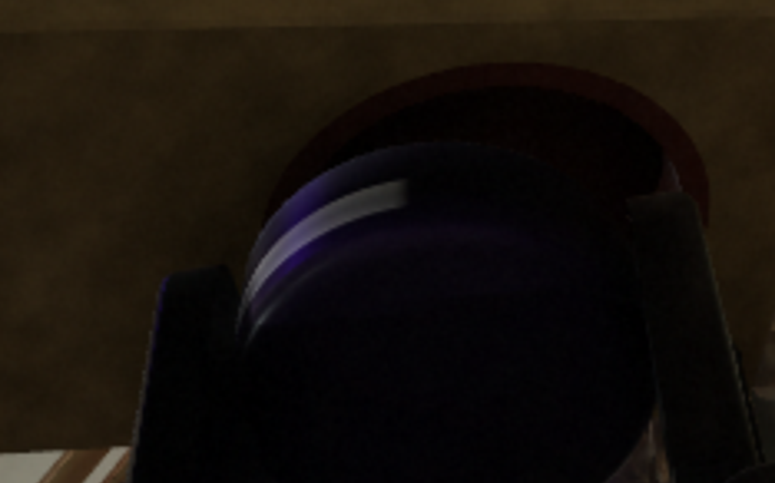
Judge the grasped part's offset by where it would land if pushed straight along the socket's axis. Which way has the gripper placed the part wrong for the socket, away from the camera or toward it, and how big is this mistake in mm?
Toward the camera, 1.8 mm.
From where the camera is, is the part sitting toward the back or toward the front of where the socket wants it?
front
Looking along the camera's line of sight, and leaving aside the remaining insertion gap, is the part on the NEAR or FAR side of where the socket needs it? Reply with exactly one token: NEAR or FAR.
NEAR
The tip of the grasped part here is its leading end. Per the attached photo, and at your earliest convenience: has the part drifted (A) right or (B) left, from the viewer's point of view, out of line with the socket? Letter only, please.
B
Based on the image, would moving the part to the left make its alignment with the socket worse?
Yes
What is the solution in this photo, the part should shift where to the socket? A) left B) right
B
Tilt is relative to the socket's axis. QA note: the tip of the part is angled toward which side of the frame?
Right
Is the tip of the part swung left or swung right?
It's swung right.
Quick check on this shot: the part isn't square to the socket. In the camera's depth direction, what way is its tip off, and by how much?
Away from the camera, 8°
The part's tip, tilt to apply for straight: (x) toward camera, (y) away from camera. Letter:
x
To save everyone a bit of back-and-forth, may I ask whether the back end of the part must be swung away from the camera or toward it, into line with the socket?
Away
